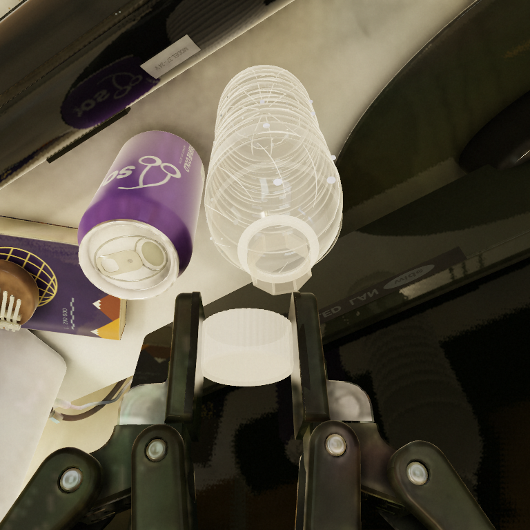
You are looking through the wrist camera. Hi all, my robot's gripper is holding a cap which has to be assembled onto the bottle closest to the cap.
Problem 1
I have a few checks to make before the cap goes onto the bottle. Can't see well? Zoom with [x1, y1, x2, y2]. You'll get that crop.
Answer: [150, 220, 360, 430]
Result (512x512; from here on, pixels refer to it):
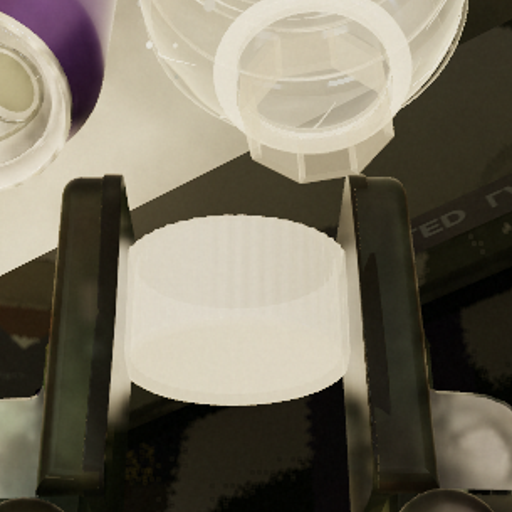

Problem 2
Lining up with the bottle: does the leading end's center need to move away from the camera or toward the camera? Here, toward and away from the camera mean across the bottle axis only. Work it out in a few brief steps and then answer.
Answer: Leading end at (236, 268), bottle at (318, 124)
Gap along the axis ≈ 30.1 mm
Pushed straight on, it lands at (235, 124)
Its miss has a component of 4.0 px toward the camera
Scale that way ≈ 5.24 px/mm
Offset = 4.0 / 5.24 = 0.8 mm
Final answer: Away

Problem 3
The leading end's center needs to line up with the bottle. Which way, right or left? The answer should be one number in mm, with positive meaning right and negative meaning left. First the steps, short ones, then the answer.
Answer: Leading end at (236, 268), bottle at (318, 124)
Gap along the axis ≈ 30.1 mm
Pushed straight on, it lands at (235, 124)
Its miss has a component of 82.7 px left
Scale that way ≈ 6.6 px/mm
Offset = 82.7 / 6.6 = 12.5 mm
Final answer: 12.5

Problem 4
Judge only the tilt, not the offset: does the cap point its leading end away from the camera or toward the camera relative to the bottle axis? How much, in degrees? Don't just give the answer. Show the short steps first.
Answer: Leading end at (236, 268)
10 mm back along its center line: (235, 341)
If it were straight, that would be at (236, 327)
The difference has a component of 18.1 px away from the camera
At about 5.53 px/mm, that's 18.1 / 5.53 = 3.3 mm
Its back end leans asin(3.3 / 10) = 19° that way, so its leading end points toward the camera
Final answer: Toward, 19°

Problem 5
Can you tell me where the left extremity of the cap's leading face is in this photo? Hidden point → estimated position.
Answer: (123, 271)

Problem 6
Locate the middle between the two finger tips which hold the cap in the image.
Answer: (235, 213)

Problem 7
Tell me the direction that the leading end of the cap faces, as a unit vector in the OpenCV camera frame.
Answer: [-0.02, -0.83, 0.56]

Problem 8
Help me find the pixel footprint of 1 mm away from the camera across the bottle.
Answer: 5.2

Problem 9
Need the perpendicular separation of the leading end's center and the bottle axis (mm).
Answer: 12.5 mm
